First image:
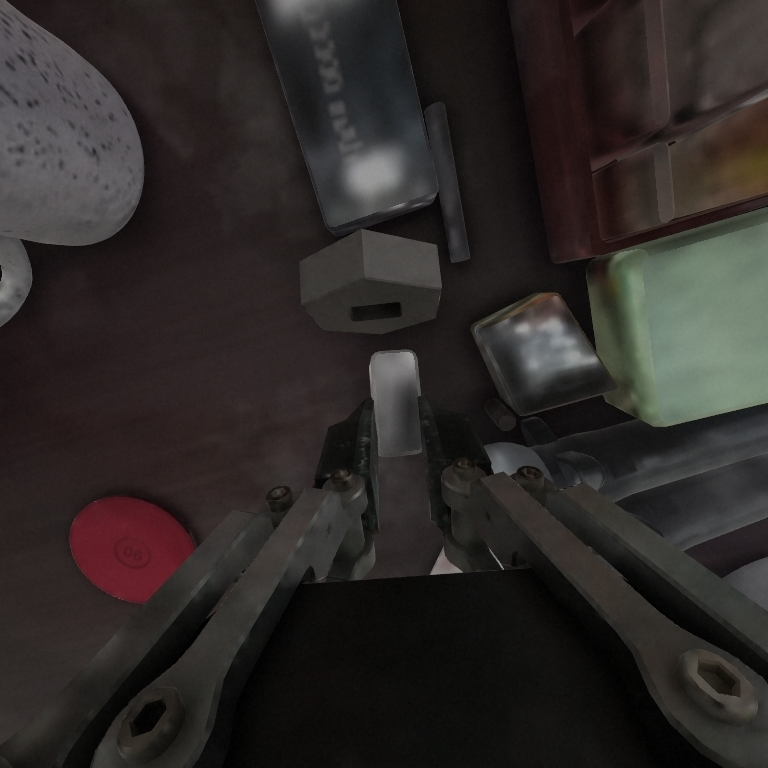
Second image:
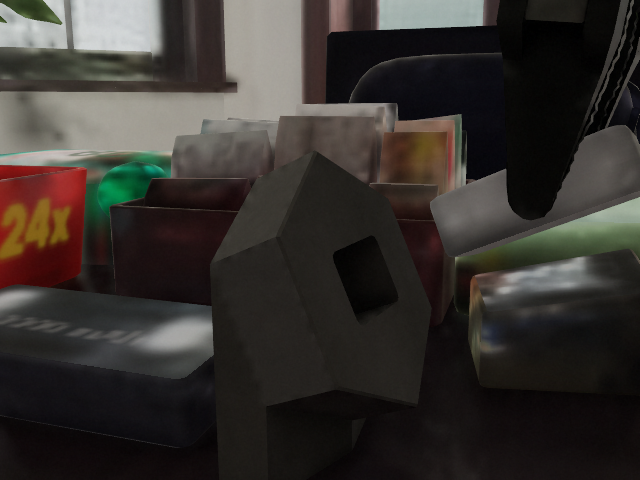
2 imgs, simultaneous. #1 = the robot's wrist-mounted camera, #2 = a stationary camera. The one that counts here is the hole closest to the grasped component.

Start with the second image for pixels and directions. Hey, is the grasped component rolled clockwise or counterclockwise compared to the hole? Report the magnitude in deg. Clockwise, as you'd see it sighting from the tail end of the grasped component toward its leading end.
10° clockwise
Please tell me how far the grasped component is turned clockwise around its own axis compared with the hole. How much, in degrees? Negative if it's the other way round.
+10
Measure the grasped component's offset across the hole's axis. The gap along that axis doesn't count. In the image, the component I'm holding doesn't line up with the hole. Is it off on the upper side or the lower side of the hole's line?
upper
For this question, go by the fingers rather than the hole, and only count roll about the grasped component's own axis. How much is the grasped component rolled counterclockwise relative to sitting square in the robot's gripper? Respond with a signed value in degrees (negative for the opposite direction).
-8
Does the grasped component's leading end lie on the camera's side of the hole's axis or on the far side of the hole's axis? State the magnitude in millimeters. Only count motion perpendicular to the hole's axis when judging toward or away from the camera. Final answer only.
5.6 mm to the far side
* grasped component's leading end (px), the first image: [391, 353]
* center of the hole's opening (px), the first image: [375, 312]
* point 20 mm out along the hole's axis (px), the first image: [378, 356]
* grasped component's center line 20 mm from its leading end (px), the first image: [396, 400]
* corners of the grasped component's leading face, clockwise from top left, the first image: [372, 350], [414, 348], [408, 356], [371, 358]
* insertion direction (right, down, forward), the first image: [-0.08, -0.98, 0.16]
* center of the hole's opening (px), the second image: [367, 278]
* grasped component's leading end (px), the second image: [447, 230]
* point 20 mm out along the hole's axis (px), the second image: [444, 251]
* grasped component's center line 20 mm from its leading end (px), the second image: [533, 198]
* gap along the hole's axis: 20.3 mm
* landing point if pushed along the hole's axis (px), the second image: [372, 257]
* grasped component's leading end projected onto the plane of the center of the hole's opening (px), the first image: [387, 307]
